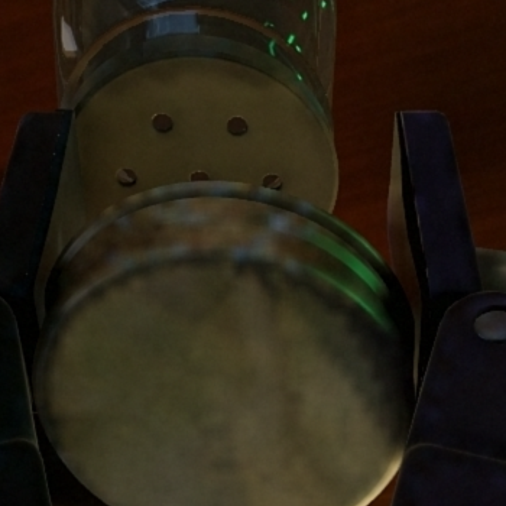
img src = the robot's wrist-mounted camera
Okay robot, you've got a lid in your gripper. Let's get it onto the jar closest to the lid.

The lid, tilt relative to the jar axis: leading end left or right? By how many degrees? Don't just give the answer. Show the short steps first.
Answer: Leading end at (229, 340)
10 mm back along its center line: (228, 397)
If it were straight, that would be at (236, 398)
The difference has a component of 7.9 px left
At about 8.66 px/mm, that's 7.9 / 8.66 = 0.9 mm
Its tail end leans asin(0.9 / 10) = 5° that way, so its leading end points right
So: Right, 5°
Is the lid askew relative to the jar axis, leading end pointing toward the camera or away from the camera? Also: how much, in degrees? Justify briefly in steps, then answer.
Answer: If it were straight, the lid would be seen about 42° from end-on
It's seen about 40° from end-on
Its tail end leans 42 - 40 = 2° toward the camera, so its leading end points away from the camera
So: Away, 2°
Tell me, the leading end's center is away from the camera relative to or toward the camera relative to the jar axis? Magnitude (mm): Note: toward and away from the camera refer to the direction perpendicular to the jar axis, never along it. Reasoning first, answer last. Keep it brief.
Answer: Leading end at (229, 340), jar at (198, 182)
Gap along the axis ≈ 33.9 mm
Pushed straight on, it lands at (212, 184)
Its miss has a component of 3.4 px away from the camera
Scale that way ≈ 5.67 px/mm
Offset = 3.4 / 5.67 = 0.6 mm
So: Away, 0.6 mm
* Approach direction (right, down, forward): [-0.05, -0.50, 0.86]
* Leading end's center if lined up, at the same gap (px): (213, 338)
